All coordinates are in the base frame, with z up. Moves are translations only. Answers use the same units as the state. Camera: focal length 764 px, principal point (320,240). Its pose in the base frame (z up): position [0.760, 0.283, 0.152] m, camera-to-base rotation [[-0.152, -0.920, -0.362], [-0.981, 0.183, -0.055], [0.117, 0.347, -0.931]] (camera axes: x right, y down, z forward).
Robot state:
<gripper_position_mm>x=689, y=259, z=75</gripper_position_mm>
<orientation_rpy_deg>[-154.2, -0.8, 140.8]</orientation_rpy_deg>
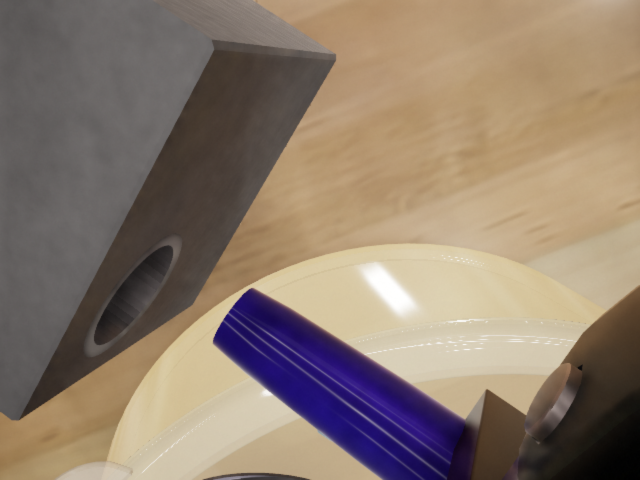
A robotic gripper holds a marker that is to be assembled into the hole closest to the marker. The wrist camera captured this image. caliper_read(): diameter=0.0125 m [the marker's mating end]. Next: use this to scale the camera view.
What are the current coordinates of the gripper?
x=689, y=259, z=75
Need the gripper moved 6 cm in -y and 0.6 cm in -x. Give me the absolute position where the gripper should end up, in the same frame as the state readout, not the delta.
x=683, y=199, z=75
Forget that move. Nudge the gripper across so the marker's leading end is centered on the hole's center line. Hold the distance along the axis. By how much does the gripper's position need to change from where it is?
x=-1, y=4, z=6
